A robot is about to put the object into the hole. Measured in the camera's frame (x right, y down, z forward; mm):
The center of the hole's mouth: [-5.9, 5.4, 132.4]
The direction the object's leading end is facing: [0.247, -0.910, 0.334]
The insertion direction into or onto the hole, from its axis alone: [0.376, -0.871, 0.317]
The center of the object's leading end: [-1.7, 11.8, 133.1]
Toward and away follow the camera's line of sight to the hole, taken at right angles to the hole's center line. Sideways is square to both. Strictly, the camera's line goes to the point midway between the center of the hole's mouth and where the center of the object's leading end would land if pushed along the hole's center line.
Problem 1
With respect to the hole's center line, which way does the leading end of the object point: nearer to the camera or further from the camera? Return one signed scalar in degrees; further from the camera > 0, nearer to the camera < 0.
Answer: 1
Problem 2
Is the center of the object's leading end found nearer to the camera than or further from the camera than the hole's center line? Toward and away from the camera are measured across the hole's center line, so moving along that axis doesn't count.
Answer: Further
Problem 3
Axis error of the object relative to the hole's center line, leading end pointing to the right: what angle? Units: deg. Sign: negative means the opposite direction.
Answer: -8
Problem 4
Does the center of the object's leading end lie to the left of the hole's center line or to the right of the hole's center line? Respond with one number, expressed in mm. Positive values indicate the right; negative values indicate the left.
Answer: 6.3
